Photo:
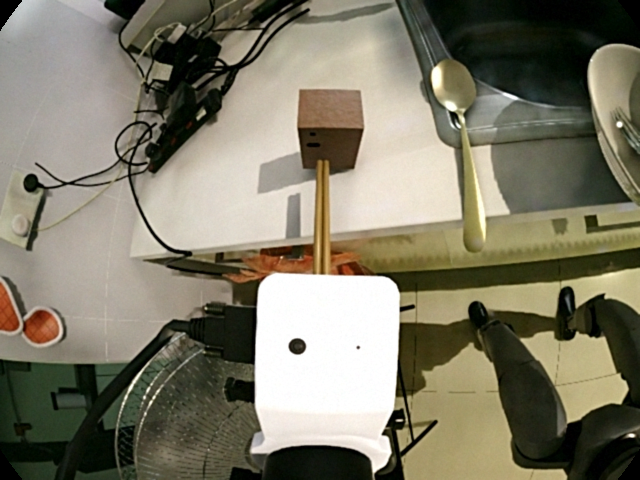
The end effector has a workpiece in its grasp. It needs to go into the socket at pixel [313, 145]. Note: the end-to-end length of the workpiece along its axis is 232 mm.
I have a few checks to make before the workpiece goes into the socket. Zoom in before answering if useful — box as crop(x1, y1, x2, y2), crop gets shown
crop(270, 130, 370, 230)
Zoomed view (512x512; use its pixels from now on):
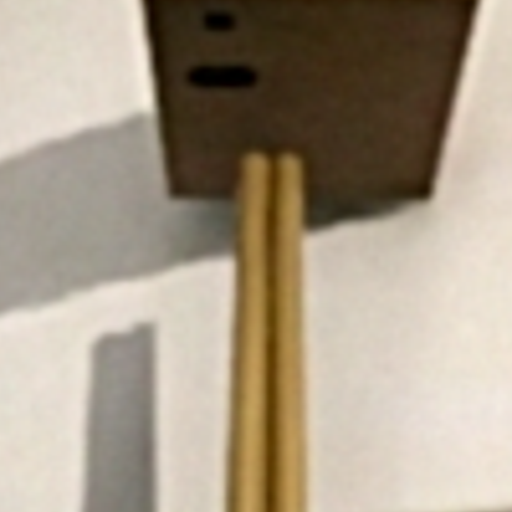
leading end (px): [270, 160]
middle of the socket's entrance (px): [222, 77]
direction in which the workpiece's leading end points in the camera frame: [0.01, -0.98, 0.19]
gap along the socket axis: 10.8 mm
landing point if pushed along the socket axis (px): [270, 107]
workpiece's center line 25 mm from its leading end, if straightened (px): [269, 293]
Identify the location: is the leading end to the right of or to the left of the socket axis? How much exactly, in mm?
8.2 mm right
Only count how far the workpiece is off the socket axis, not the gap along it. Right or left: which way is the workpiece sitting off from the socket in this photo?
right
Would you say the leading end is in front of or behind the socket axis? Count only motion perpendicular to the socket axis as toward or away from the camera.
behind
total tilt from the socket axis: 1 deg
